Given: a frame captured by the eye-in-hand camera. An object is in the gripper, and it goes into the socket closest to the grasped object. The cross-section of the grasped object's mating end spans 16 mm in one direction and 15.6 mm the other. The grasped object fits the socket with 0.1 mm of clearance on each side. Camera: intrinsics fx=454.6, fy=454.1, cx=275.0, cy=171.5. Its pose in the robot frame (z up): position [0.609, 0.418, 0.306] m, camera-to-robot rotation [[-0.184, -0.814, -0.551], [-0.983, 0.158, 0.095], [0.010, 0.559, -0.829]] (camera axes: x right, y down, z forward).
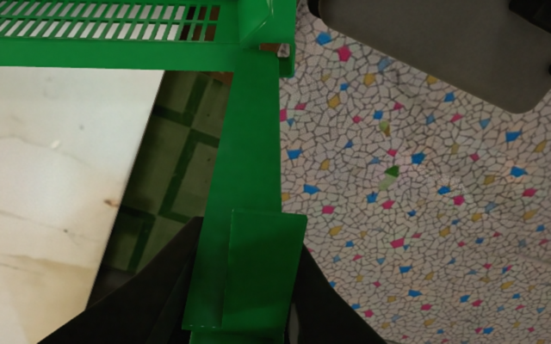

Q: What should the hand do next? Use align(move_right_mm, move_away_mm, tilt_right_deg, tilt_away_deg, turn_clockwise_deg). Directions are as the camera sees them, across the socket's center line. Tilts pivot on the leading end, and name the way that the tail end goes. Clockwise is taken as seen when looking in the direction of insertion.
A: align(8.7, -2.3, 1, 1, -5)

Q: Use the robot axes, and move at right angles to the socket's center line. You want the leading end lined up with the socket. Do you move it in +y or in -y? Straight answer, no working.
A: -y

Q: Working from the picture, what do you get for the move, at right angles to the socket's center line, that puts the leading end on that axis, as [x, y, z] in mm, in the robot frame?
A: [0.4, -9.0, 0.0]

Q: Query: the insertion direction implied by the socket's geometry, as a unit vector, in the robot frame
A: [0.00, 0.00, -1.00]

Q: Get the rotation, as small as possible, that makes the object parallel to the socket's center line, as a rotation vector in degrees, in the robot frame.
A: [0, -1, 0]

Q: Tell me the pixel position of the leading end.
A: [257, 65]

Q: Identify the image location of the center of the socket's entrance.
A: [275, 59]

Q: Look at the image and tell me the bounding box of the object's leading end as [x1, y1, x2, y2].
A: [240, 47, 275, 82]

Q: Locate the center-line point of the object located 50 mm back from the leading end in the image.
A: [253, 109]

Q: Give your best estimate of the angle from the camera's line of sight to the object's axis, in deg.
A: 20 degrees

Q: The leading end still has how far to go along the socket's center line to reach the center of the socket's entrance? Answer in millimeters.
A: 2.4 mm

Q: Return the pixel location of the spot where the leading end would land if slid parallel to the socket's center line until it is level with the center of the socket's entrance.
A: [257, 63]

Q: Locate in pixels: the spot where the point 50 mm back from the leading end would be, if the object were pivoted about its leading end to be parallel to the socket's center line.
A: [254, 111]
